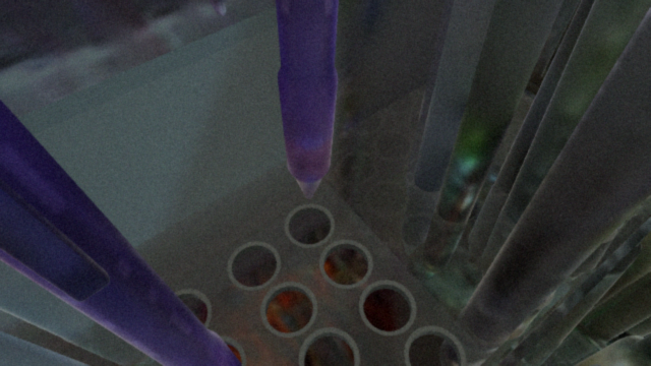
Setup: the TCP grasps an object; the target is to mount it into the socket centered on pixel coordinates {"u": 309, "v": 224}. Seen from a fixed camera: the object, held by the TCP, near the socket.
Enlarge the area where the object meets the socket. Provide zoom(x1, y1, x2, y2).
zoom(210, 70, 400, 260)
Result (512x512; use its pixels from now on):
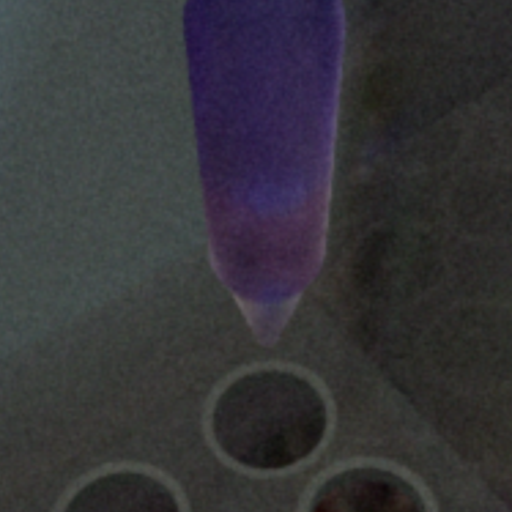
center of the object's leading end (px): (267, 343)
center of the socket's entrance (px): (269, 416)
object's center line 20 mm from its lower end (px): (266, 224)
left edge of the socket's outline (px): (212, 423)
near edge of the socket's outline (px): (274, 467)
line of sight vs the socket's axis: 31°
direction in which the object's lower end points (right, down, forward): [-0.03, 0.54, 0.84]
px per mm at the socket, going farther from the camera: 8.5
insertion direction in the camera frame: [0.03, 0.59, 0.81]
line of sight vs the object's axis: 31°
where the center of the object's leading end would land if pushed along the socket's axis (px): (270, 367)
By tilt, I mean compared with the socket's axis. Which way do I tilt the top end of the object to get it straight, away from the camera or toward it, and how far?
Away from the camera, 3 degrees
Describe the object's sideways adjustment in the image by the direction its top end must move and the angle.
Left, 3°
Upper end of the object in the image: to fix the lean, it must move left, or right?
left
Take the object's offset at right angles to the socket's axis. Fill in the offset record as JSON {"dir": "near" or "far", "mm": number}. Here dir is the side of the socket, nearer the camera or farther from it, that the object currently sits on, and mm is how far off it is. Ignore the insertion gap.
{"dir": "far", "mm": 5.9}
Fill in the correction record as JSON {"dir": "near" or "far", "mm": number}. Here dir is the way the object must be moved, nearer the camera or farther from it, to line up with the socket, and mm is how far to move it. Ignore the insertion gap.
{"dir": "near", "mm": 5.9}
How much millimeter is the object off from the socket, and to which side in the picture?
0.6 mm to the right
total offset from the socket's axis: 6.0 mm
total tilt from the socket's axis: 4°
